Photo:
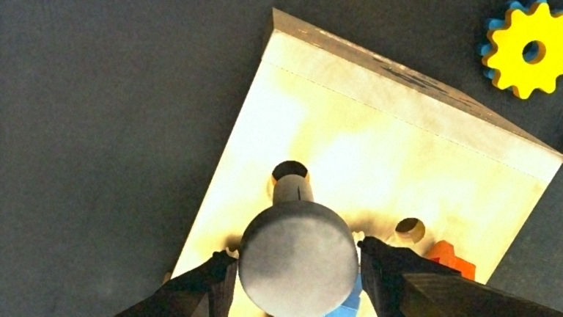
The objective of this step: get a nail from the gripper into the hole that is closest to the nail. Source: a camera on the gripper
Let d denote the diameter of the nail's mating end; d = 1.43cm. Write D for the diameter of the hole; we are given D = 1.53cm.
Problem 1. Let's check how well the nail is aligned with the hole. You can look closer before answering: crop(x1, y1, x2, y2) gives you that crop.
crop(220, 140, 370, 290)
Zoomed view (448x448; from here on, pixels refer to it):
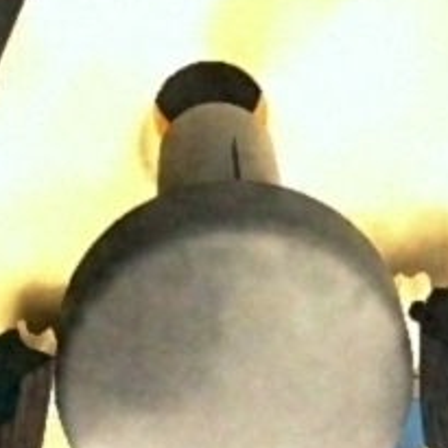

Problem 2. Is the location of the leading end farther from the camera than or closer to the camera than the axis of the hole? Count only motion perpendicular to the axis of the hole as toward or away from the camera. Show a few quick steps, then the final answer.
Leading end at [216, 155], hole at [210, 115]
Gap along the axis ≈ 19.4 mm
Pushed straight in, it lands at [211, 99]
Its miss has a component of 16.4 px closer to the camera
Scale that way ≈ 7.07 px/mm
Offset = 16.4 / 7.07 = 2.3 mm
Final answer: closer

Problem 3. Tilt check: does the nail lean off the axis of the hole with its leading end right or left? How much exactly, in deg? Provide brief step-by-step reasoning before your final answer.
Leading end at [216, 155]
50 mm back along its center line: [232, 364]
If it were straight, that would be at [236, 367]
The difference has a component of 3.2 px left
At about 10.9 px/mm, that's 3.2 / 10.9 = 0.3 mm
Its back end leans asin(0.3 / 50) = 0° that way
Final answer: 0 degrees

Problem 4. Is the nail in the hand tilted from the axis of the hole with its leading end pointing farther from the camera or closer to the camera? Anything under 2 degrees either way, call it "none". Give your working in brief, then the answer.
If it were straight, the nail would be seen about 23° from end-on
It's seen about 22° from end-on
Its back end leans 23 - 22 = 1° closer to the camera, so its leading end points farther from the camera
Final answer: none

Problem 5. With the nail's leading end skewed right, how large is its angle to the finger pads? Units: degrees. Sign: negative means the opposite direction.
+1

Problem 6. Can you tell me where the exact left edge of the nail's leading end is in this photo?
[158, 161]

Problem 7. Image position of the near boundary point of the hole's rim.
[204, 60]

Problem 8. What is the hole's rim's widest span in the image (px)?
116 px

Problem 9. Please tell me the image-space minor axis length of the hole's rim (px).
107 px

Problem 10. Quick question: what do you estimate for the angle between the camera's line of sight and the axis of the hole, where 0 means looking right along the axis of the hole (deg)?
21 degrees

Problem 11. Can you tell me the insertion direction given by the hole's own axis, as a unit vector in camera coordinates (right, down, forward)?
[-0.02, -0.33, 0.94]

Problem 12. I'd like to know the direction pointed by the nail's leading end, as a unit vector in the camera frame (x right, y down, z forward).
[-0.01, -0.32, 0.95]
